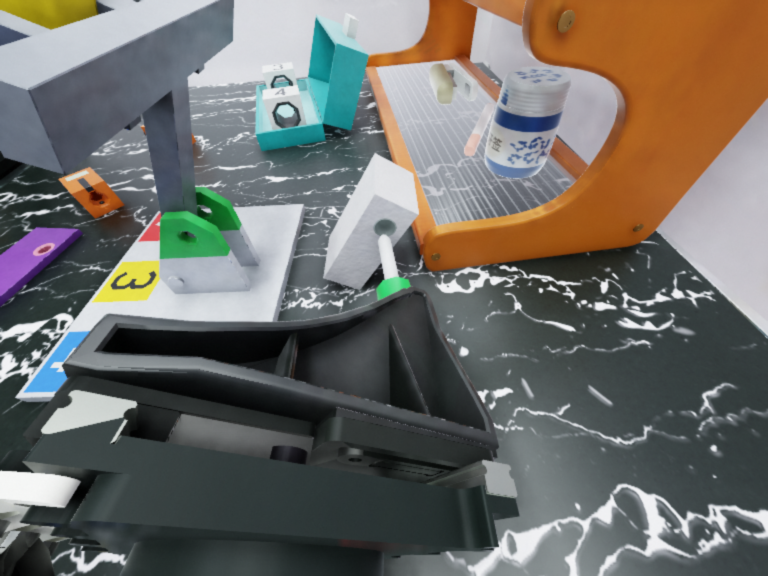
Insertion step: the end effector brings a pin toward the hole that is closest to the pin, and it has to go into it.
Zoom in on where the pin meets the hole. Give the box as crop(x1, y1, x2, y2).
crop(330, 180, 430, 280)
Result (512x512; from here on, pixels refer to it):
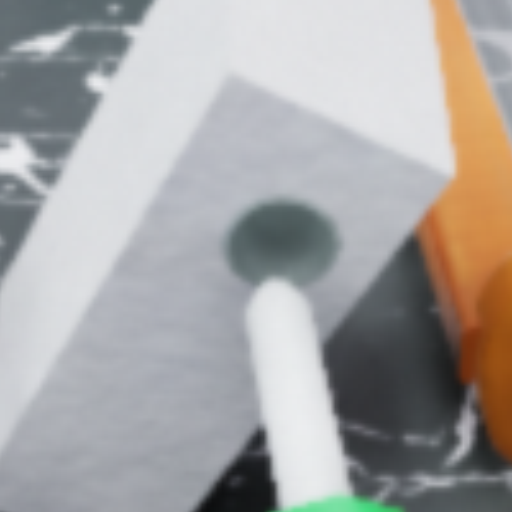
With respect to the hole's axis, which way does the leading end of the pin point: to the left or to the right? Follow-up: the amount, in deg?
7° left
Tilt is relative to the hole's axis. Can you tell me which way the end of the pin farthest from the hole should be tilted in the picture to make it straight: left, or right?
Left
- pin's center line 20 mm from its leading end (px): (296, 405)
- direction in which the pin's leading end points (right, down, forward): [-0.13, -0.76, 0.63]
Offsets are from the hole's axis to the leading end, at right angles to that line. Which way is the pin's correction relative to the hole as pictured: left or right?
Right
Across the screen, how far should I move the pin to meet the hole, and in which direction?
1.2 mm to the right
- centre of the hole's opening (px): (281, 245)
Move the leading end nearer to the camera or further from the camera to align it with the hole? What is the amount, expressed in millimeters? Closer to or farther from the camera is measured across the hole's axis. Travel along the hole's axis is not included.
4.4 mm nearer
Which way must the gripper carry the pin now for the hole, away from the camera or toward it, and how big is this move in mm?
Toward the camera, 4.4 mm.
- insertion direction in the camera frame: [-0.02, -0.77, 0.64]
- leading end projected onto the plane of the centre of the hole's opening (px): (273, 273)
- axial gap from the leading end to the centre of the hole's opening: 3.6 mm
